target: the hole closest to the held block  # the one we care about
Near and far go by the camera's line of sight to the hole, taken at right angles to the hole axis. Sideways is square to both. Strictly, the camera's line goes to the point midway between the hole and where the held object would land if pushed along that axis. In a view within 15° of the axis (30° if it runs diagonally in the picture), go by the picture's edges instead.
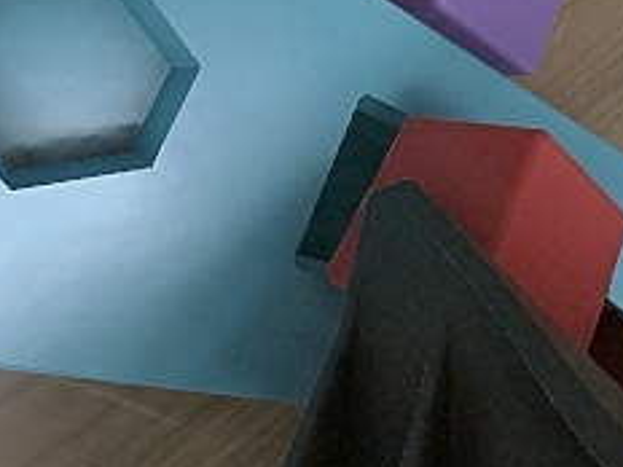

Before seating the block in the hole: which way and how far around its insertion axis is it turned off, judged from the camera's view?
clockwise 9°
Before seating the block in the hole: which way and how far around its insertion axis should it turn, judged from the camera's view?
counterclockwise 9°
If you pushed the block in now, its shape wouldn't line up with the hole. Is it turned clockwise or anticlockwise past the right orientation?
It's turned clockwise past it.
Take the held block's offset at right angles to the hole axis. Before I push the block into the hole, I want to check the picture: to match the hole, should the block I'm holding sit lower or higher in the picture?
higher
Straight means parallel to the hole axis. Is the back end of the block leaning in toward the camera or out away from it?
away
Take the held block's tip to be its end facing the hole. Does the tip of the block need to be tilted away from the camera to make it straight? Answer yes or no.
yes
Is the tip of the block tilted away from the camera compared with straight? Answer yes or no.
no
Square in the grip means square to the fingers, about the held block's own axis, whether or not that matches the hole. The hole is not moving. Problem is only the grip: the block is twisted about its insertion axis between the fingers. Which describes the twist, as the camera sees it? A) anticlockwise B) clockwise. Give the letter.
B
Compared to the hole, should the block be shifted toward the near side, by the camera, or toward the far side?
Toward the near side, 6 mm.
